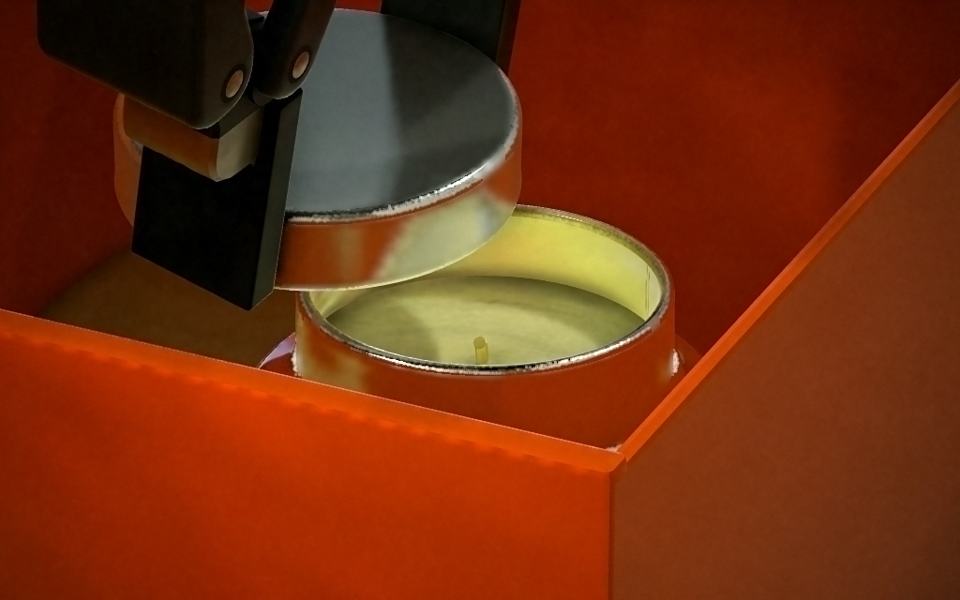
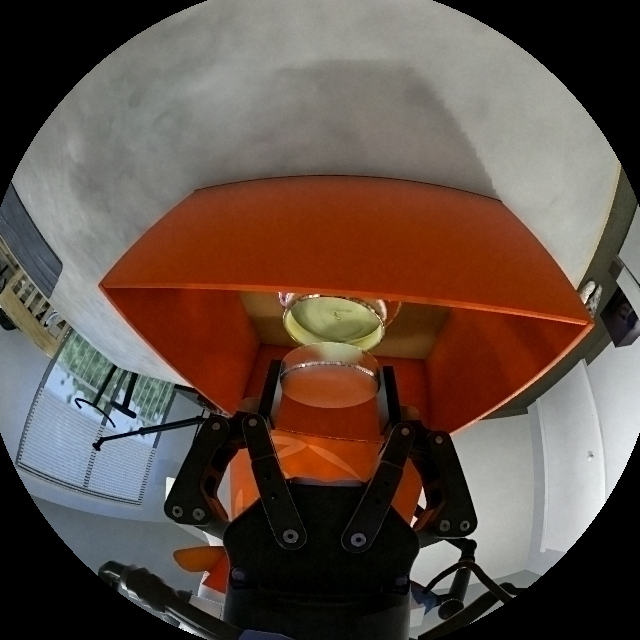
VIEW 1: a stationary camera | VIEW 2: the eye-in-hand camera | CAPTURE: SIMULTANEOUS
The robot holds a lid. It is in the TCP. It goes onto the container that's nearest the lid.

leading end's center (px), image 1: (318, 179)
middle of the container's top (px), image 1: (485, 281)
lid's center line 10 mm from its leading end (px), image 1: (318, 124)
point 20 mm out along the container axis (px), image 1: (486, 163)
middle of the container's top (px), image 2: (333, 331)
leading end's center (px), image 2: (330, 371)
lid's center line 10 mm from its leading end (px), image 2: (329, 385)
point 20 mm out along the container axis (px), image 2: (327, 362)
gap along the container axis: 10.8 mm
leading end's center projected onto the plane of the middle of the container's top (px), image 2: (332, 357)
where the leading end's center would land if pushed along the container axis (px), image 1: (319, 241)
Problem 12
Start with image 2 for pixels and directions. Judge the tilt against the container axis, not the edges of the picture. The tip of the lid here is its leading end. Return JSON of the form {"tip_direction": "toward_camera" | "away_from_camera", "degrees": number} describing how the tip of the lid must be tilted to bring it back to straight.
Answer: {"tip_direction": "toward_camera", "degrees": 5}
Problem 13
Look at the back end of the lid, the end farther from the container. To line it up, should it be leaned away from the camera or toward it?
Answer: Away
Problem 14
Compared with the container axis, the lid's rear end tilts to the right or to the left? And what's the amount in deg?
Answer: right, 6°
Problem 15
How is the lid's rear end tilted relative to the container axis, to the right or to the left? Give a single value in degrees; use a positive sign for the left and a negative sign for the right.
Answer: -6
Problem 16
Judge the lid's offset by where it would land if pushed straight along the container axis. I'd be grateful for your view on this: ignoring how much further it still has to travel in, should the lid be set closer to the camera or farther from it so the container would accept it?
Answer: closer
